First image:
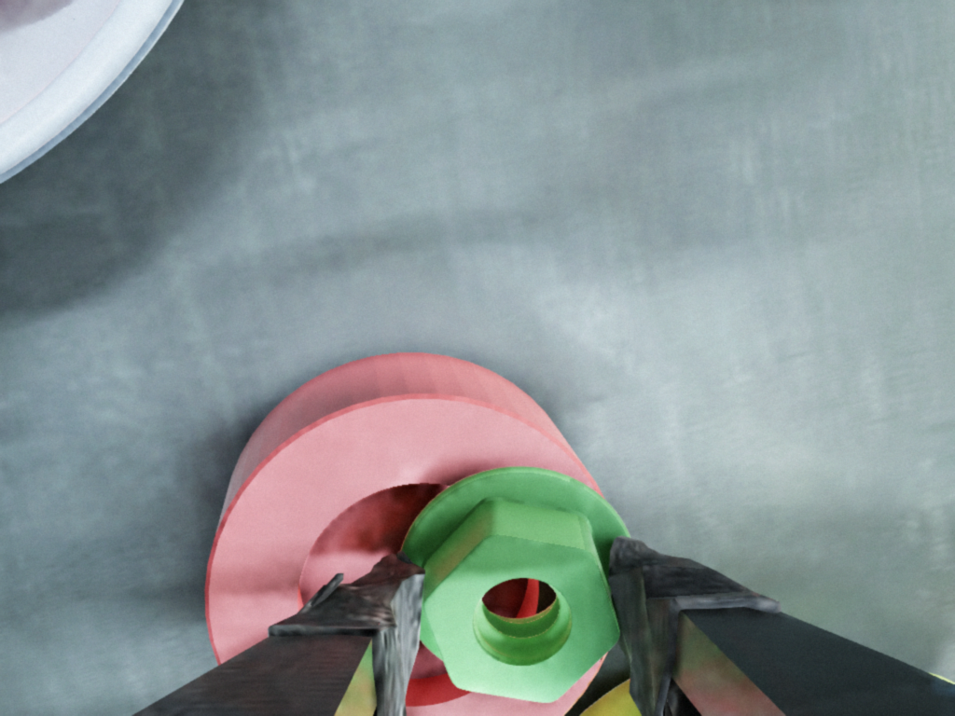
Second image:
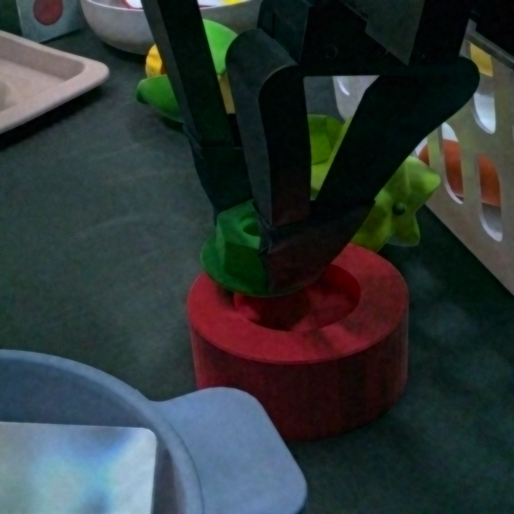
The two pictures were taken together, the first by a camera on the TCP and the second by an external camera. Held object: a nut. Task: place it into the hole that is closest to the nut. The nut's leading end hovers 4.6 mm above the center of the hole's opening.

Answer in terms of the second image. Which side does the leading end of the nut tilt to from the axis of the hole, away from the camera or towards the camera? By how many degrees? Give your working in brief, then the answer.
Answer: If it were straight, the nut would be seen about 58° from end-on
It's seen about 53° from end-on
Its back end leans 58 - 53 = 5° towards the camera, so its leading end points away from the camera
Answer: away, 5°
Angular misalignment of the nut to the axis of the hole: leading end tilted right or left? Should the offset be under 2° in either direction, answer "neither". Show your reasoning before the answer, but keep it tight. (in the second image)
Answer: Leading end at (260, 261)
10 mm back along its center line: (261, 232)
If it were straight, that would be at (257, 231)
The difference has a component of 3.9 px right
At about 3.54 px/mm, that's 3.9 / 3.54 = 1.1 mm
Its back end leans asin(1.1 / 10) = 6° that way, so its leading end points left
Answer: left
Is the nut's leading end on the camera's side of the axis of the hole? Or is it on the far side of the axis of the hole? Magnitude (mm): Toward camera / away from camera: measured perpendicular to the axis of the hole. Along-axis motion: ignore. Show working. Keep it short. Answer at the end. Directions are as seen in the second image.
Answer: The second image: leading end at (260, 261), hole at (297, 293)
The first image: leading end at (516, 573), hole at (420, 597)
Let g be the gap along the axis, d the offset away from the second image's camera, and s the offset to the right in the second image
s ≈ -9.9 mm
In the second image it looks 9.8 mm out along the axis: 0.83 g + 0.56 d + 0.01 s = 9.8
In the first image it looks 14.3 mm across the axis (right is positive): 0.86 d - 0.51 s = 14.3
Solving: g = 4.7 mm, d = 10.8 mm
Answer: far side, 10.8 mm
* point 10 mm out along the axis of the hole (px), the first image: (425, 629)
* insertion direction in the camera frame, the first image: [-0.13, -0.23, 0.96]
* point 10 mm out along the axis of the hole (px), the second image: (295, 263)
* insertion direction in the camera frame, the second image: [0.07, 0.85, 0.53]
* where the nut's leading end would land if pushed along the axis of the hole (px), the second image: (261, 274)
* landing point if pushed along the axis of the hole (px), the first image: (511, 560)
